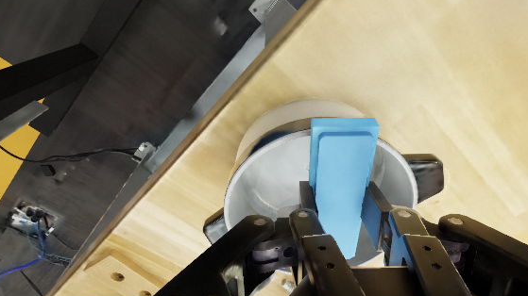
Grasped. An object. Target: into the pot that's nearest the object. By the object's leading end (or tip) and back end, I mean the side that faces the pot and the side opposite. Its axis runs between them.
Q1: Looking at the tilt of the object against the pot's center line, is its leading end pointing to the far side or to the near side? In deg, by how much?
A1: Near side, 1°

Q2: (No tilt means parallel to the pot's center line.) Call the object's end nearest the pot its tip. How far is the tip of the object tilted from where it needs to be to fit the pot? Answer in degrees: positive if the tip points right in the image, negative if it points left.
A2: +4°

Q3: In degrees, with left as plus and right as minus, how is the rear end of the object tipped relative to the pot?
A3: +4°
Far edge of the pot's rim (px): (336, 272)
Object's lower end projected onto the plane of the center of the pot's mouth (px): (333, 186)

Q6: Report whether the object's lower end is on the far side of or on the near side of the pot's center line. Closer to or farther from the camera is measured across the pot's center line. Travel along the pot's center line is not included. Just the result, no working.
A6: Near side

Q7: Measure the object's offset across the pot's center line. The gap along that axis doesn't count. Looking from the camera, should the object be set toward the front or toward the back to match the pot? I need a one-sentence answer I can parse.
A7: It should be set toward the back.
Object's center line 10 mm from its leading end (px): (337, 203)
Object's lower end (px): (334, 191)
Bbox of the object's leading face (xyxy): [305, 117, 375, 245]
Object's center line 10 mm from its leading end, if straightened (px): (338, 202)
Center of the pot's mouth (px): (320, 216)

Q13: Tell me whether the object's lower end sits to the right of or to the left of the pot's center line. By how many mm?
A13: Right, 12 mm

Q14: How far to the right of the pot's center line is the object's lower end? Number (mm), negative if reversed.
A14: 12
